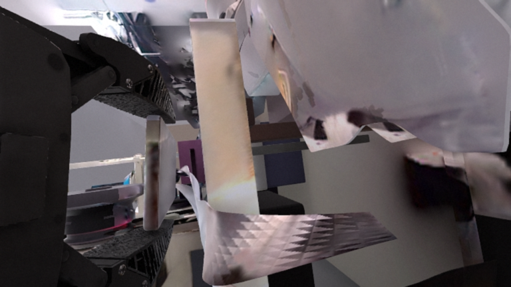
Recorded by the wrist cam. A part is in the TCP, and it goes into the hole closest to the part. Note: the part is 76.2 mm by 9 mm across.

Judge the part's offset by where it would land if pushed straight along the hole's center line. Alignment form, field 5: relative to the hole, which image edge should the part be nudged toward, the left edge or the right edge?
Right edge
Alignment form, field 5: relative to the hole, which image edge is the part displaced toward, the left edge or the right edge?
Left edge
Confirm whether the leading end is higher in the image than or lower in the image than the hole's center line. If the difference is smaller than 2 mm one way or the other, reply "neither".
Lower
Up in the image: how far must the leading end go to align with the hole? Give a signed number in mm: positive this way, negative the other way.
6.5
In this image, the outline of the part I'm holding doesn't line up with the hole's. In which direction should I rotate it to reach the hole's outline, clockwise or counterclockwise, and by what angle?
Counterclockwise, 5.9°.
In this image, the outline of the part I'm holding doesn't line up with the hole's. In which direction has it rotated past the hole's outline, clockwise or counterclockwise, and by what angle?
Clockwise, 5.9°.
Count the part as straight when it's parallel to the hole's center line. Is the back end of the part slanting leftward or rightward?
It slants rightward.
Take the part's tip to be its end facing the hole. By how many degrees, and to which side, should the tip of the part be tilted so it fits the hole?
4.4° to the right
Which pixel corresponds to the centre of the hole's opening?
[193, 166]
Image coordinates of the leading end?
[172, 169]
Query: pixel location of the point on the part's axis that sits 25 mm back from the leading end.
[170, 169]
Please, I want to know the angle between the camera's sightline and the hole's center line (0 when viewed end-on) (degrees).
4.0
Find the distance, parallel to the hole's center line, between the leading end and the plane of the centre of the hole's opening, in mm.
Unclear when looking along the axis: probably 146 to 200 mm. A look from the side would settle it.
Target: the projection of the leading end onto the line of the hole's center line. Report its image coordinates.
[183, 164]
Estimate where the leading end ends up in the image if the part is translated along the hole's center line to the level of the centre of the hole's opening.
[186, 169]
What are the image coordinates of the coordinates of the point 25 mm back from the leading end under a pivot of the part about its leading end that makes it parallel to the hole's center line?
[169, 169]
